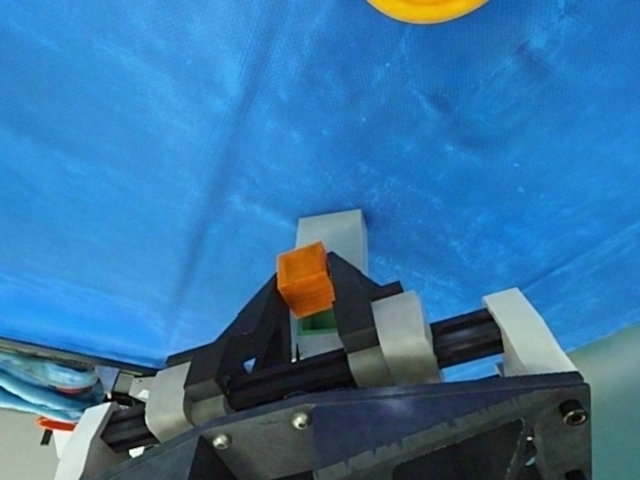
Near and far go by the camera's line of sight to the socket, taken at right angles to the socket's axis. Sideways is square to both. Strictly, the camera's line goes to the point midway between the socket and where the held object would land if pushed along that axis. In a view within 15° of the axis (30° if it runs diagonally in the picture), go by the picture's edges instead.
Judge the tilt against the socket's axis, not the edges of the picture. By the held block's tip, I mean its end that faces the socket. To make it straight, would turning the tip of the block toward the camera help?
No
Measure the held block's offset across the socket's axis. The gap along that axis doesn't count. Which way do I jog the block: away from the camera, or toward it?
away
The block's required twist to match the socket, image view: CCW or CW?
CW
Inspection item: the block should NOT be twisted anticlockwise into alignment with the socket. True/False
True
